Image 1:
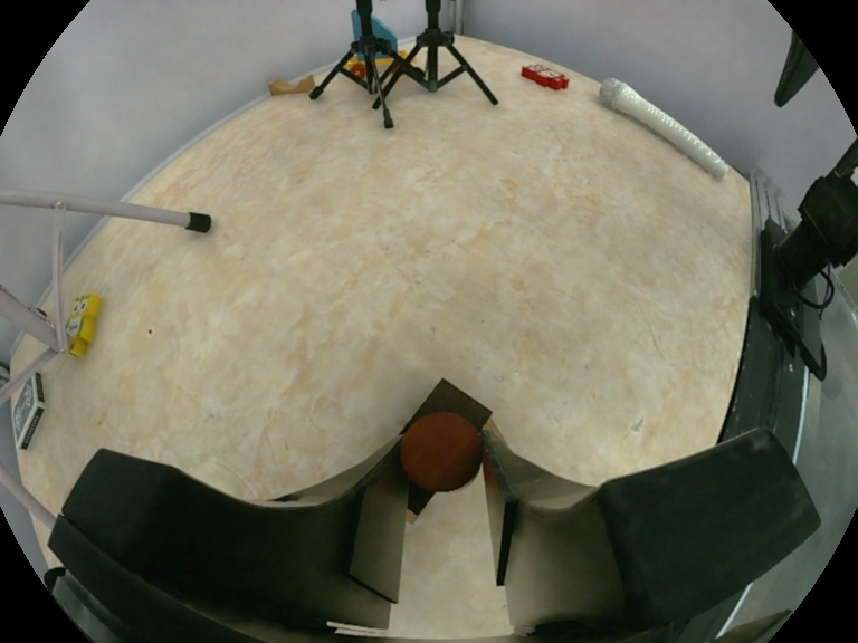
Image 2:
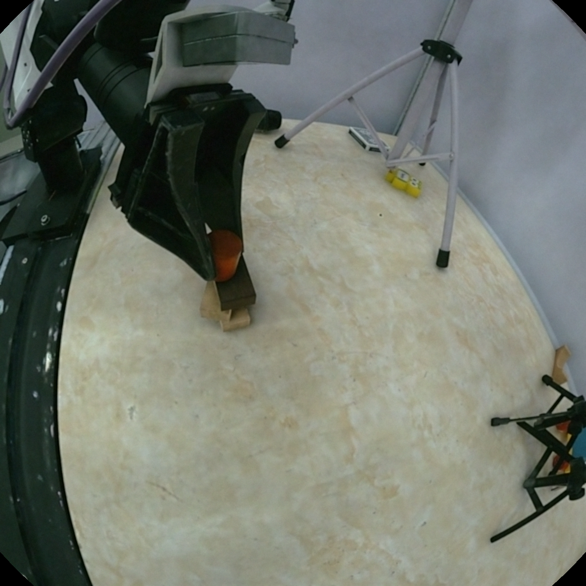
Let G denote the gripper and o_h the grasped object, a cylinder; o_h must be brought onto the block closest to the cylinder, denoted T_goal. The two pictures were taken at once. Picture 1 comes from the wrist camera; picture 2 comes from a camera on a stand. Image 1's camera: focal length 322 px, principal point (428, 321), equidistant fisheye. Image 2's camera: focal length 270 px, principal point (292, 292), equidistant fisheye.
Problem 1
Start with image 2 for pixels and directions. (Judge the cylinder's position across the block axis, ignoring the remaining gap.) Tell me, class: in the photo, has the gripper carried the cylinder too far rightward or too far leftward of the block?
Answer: It has carried it too far leftward.
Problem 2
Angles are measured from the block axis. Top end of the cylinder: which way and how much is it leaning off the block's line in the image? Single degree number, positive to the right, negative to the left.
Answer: 9°
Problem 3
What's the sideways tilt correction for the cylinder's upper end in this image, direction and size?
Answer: Left, 9°
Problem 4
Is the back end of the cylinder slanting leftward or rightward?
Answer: It slants rightward.
